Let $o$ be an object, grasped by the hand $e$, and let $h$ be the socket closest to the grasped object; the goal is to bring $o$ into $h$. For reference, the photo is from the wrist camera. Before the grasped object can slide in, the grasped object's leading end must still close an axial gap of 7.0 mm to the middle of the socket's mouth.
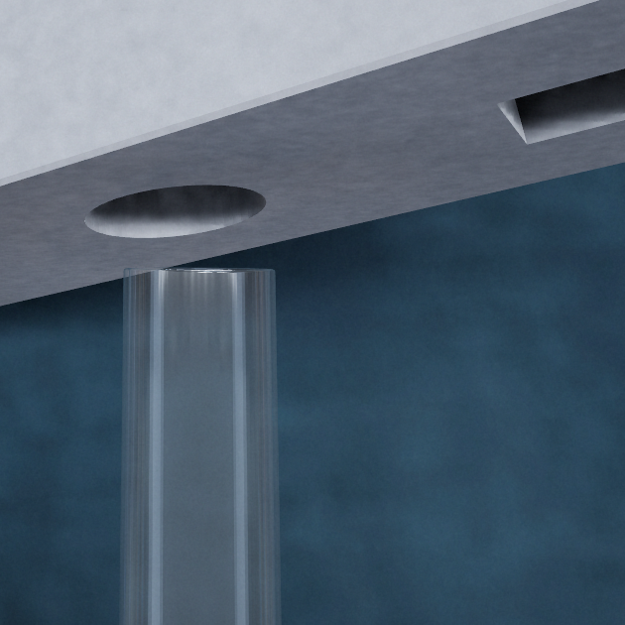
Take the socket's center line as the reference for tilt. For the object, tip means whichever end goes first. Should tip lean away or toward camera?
away
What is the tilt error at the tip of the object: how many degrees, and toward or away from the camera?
11.1° toward the camera
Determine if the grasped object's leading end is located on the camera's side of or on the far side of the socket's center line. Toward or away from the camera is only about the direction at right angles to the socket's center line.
Far side
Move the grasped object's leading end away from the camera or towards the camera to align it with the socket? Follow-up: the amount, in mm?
Towards, 3.1 mm
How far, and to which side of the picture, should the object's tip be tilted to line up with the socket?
6.6° to the left
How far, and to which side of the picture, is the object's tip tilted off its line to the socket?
6.6° to the right
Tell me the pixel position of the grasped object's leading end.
[199, 268]
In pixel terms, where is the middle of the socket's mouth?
[175, 213]
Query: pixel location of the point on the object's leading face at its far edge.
[200, 269]
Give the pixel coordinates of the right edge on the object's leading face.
[274, 269]
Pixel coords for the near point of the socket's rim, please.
[171, 187]
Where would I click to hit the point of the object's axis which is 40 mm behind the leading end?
[199, 596]
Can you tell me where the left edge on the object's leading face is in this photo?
[123, 268]
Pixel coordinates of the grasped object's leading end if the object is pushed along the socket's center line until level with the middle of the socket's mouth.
[192, 217]
